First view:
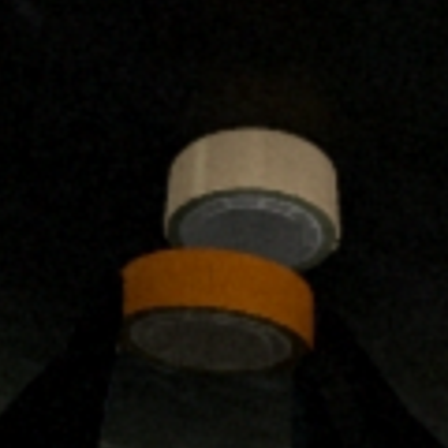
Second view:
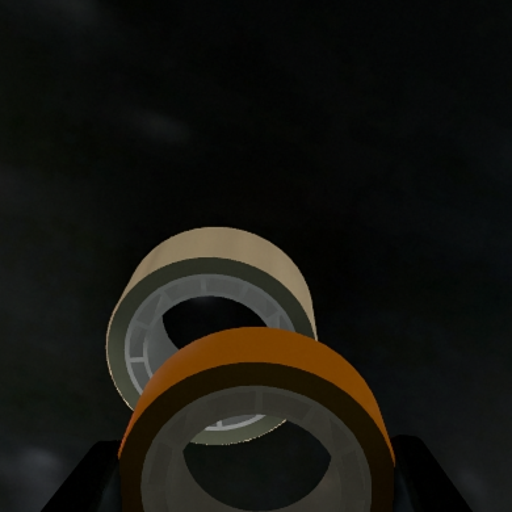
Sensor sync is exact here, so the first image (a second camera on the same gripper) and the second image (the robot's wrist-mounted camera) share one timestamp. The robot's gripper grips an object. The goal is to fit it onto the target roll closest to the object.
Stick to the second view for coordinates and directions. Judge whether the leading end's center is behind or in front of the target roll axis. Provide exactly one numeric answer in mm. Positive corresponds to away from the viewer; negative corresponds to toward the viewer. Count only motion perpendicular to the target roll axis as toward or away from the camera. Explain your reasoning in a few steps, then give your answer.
The second view: leading end at [257, 444], target roll at [211, 355]
The first view: leading end at [213, 291], target roll at [249, 236]
Let g be the gap along the axis, d the offset away from the second view's camera, and s the offset to the right in the second view
s ≈ 9.8 mm
In the second view it looks 13.1 mm out along the axis: 0.51 g + 0.86 d - 0.07 s = 13.1
In the first view it looks 12.4 mm out along the axis: 0.84 g - 0.5 d - 0.18 s = 12.4
Solving: g = 19.5 mm, d = 4.5 mm
Answer: 4.5
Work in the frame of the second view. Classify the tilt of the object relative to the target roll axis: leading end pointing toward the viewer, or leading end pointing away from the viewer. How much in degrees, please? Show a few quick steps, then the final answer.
Leading end at [257, 444]
10 mm back along its center line: [256, 482]
If it were straight, that would be at [255, 487]
The difference has a component of 4.5 px toward the viewer
At about 5.49 px/mm, that's 4.5 / 5.49 = 0.8 mm
Its rear end leans asin(0.8 / 10) = 5° that way, so its leading end points away from the viewer
Answer: 5° away
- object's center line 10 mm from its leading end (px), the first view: [210, 333]
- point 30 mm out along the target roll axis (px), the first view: [246, 351]
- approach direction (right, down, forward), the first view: [0.13, -0.81, 0.58]
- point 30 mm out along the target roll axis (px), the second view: [193, 457]
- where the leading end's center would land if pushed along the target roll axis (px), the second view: [259, 380]
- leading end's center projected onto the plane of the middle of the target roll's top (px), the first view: [217, 218]
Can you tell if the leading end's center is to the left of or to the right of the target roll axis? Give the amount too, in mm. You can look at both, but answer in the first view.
7.9 mm left
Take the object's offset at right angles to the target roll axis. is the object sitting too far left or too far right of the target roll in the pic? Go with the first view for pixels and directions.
too far left
